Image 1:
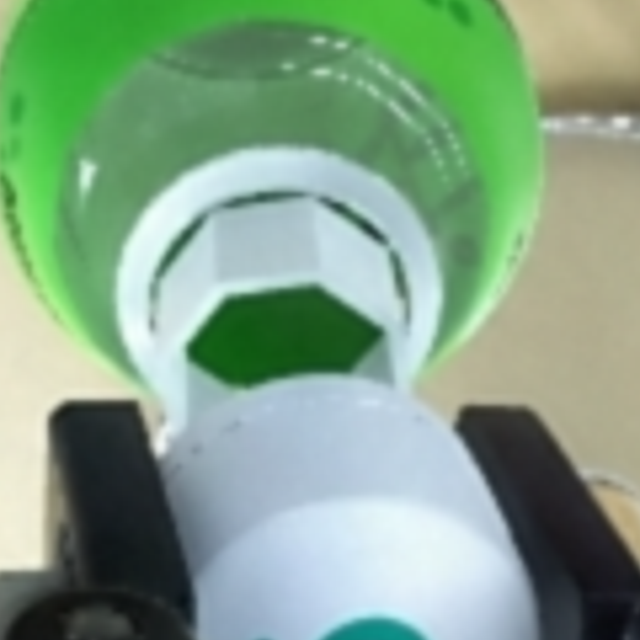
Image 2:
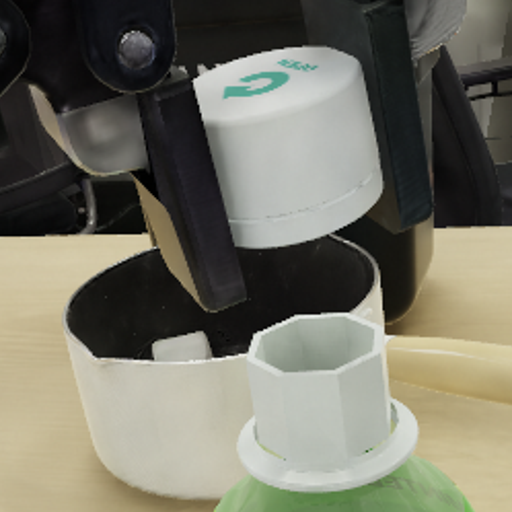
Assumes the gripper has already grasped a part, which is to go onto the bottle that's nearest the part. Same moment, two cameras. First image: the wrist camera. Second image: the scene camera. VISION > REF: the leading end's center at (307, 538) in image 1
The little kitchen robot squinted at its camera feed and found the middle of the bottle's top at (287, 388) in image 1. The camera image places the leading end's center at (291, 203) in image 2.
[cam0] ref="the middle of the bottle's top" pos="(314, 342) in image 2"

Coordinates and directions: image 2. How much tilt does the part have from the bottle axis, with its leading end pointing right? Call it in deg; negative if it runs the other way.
+5.4
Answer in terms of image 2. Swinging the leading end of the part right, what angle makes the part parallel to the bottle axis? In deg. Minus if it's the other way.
-5.4
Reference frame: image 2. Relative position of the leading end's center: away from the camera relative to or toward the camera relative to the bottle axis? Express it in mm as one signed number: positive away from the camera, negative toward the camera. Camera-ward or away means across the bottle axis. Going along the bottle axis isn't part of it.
-0.1
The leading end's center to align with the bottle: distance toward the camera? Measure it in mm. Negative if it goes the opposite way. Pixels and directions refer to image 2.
-0.1
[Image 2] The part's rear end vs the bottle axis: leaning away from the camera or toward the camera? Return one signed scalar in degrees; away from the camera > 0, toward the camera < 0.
-5.7
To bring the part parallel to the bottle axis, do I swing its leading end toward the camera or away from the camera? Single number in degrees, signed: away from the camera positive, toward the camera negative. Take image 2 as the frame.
-5.7
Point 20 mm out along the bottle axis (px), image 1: (295, 500)
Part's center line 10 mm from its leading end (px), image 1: (329, 601)
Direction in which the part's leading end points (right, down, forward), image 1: [0.00, -0.50, 0.86]
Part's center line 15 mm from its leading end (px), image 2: (271, 115)
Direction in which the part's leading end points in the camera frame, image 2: [0.22, 0.83, 0.52]
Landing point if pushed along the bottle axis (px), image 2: (309, 343)
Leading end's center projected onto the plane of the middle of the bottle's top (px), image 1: (296, 392)
